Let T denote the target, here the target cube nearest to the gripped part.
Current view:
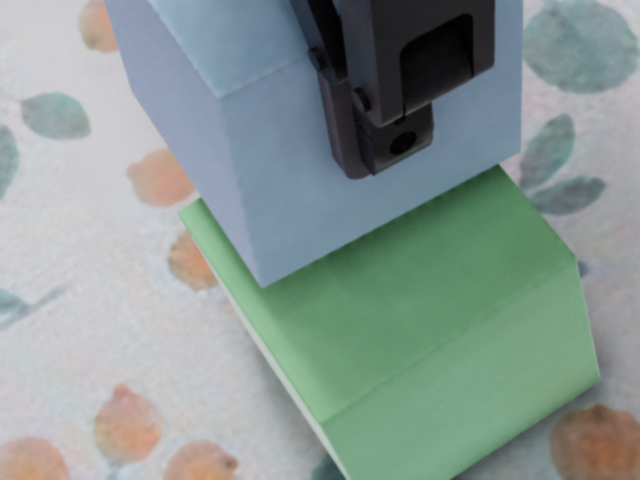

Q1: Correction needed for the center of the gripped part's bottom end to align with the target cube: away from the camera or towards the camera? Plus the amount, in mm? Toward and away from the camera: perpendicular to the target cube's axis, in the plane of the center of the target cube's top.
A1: 29 mm towards
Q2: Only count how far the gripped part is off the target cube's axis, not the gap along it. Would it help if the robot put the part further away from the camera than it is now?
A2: No
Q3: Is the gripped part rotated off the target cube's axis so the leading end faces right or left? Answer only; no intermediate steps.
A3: Left
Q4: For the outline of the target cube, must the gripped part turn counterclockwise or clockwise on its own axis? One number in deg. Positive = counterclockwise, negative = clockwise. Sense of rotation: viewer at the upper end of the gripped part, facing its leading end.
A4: +1
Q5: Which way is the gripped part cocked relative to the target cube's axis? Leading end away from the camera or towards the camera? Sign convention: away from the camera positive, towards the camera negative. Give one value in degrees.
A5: -2
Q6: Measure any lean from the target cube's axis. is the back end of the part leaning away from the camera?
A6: yes
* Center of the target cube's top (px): x=368, y=232
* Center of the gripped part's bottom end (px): x=321, y=121
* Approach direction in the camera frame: [0.22, 0.48, 0.85]
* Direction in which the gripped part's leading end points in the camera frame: [0.10, 0.56, 0.82]
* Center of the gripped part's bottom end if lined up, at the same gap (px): x=362, y=216
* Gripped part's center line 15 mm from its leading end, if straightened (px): x=307, y=86
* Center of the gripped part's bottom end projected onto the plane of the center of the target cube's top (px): x=328, y=138
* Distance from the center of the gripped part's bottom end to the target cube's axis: 29 mm
